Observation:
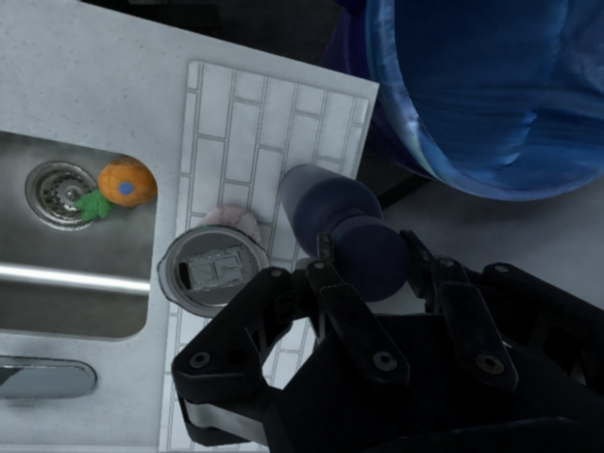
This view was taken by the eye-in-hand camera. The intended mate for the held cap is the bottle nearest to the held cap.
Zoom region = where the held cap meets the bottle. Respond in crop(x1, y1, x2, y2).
crop(290, 160, 430, 300)
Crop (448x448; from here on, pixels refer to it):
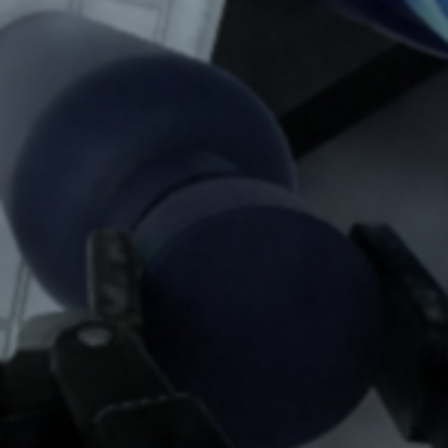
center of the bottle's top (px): (212, 259)
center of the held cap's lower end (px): (228, 286)
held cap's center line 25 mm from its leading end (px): (254, 331)
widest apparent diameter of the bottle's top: 179 px
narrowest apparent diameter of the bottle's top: 161 px
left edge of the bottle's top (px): (124, 263)
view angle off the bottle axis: 26°
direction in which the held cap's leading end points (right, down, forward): [0.03, -0.21, 0.98]
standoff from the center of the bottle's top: 14.5 mm
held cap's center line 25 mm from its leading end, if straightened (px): (279, 339)
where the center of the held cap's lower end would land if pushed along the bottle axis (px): (204, 261)
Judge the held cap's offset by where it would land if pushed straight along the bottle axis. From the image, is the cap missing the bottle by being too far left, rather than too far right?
Yes
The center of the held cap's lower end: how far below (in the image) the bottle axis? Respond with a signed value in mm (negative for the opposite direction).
+0.5
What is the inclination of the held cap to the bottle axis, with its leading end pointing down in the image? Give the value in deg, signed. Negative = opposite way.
+3
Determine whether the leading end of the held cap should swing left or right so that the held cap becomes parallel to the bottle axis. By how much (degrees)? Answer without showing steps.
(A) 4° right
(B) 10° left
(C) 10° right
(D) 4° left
B
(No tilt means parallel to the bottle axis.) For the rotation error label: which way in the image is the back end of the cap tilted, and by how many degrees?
Left, 10°
